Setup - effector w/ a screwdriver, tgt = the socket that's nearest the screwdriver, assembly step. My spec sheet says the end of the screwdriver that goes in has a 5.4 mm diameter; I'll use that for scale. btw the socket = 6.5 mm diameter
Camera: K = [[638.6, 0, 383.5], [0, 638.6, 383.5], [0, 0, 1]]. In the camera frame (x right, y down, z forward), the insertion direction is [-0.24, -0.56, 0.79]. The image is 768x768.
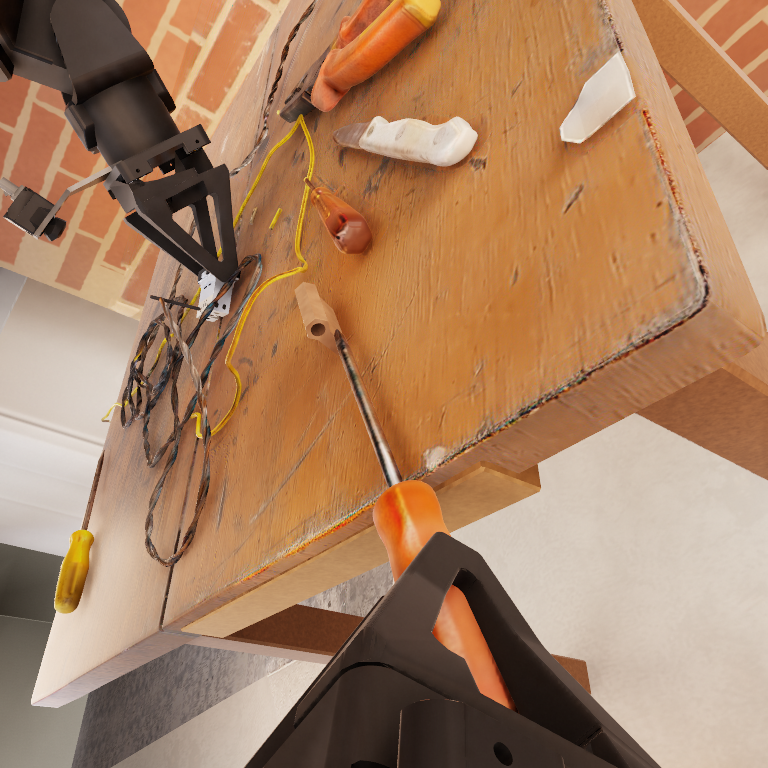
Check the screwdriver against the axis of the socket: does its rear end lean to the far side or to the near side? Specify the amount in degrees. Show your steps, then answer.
If it were straight, the screwdriver would be seen about 31° from end-on
It's seen about 32° from end-on
Its rear end leans 32 - 31 = 1° to the far side, so its leading end points to the near side
Answer: 1° to the far side
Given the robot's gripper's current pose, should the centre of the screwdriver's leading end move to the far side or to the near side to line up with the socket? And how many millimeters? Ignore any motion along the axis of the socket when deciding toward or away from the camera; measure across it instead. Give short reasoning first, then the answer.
Leading end at [336, 329], socket at [318, 329]
Gap along the axis ≈ 0.5 mm
Pushed straight in, it lands at [336, 329]
Its miss has a component of 5.5 px to the far side
Scale that way ≈ 1.96 px/mm
Offset = 5.5 / 1.96 = 2.8 mm
Answer: 2.8 mm to the near side
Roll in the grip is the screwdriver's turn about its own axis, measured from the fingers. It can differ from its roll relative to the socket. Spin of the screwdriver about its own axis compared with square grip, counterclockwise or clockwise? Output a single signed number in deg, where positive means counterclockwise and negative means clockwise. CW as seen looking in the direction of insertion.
-16
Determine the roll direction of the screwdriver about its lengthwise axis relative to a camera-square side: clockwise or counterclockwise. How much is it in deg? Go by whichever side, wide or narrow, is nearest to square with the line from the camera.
25° counterclockwise
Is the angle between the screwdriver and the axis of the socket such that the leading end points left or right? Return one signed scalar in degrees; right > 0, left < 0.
0
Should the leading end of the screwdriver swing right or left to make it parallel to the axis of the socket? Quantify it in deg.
0°
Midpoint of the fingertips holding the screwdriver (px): [428, 577]
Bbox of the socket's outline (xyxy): [310, 323, 325, 336]
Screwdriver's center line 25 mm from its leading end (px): [348, 360]
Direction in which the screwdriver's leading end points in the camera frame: [-0.25, -0.57, 0.78]
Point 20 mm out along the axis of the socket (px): [325, 353]
